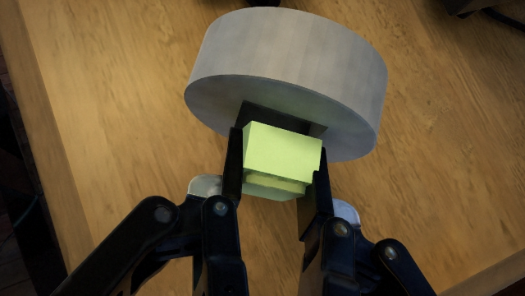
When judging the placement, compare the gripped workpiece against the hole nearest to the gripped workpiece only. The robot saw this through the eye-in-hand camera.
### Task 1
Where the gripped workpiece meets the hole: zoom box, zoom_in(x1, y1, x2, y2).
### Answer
zoom_in(170, 50, 360, 240)
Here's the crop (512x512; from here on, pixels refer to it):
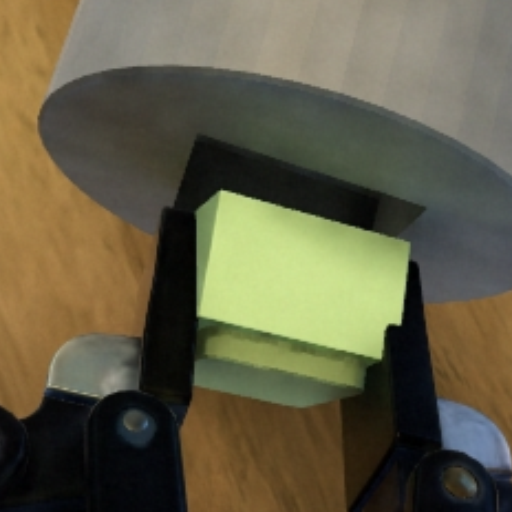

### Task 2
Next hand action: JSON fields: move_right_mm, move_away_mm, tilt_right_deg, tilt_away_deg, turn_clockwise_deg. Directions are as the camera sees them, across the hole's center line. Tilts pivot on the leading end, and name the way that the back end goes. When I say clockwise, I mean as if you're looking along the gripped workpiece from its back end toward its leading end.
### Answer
{"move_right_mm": 0.1, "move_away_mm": 2.4, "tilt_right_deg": -6, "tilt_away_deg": -1, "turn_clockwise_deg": -11}

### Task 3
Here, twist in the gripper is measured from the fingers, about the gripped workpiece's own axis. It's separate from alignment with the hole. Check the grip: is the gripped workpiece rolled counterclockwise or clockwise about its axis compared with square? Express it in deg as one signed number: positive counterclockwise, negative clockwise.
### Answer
-8

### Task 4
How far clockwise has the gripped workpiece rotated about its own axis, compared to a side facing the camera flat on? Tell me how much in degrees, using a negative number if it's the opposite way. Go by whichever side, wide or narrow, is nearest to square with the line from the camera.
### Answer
+20
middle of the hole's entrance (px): (288, 208)
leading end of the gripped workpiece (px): (279, 241)
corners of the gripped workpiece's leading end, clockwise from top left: (160, 240), (220, 188), (412, 242), (326, 282)
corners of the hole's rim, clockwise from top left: (197, 133), (428, 207), (362, 269), (171, 209)
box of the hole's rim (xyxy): [171, 133, 428, 269]
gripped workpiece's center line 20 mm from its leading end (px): (261, 360)
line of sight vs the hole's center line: 69°
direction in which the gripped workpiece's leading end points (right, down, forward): [0.15, -0.95, 0.28]
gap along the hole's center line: 7 mm
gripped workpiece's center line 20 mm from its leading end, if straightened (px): (247, 357)
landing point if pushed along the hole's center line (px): (289, 203)
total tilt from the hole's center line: 6°
